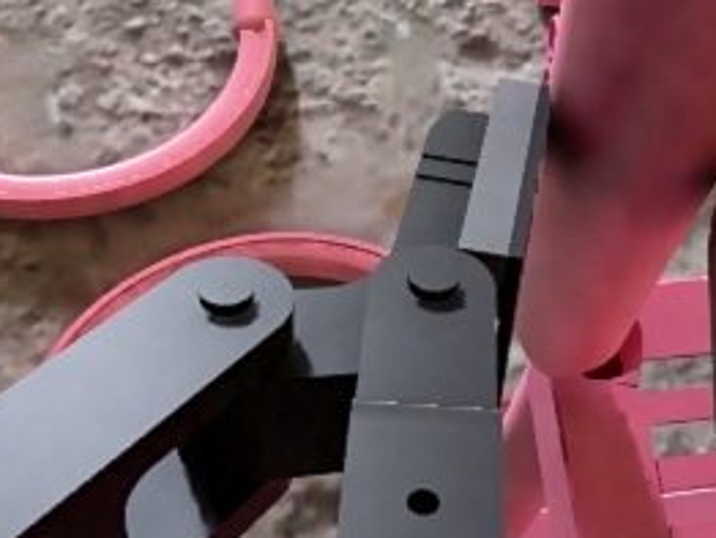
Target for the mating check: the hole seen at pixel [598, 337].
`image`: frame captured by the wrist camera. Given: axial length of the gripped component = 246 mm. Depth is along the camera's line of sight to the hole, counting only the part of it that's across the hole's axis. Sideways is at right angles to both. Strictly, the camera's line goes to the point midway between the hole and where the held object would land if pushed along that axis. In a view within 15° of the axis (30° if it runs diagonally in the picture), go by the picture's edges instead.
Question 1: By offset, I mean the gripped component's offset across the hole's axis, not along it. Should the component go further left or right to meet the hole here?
right

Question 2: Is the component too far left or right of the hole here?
left

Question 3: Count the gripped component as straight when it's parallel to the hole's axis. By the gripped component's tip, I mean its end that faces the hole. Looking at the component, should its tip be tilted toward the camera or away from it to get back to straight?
toward

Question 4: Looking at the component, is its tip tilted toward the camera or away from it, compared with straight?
away

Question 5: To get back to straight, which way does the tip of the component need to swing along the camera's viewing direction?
Toward the camera

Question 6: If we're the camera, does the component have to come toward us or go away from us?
away from us

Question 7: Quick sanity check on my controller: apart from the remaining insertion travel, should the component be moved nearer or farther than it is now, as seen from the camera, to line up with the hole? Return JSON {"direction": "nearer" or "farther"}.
{"direction": "farther"}
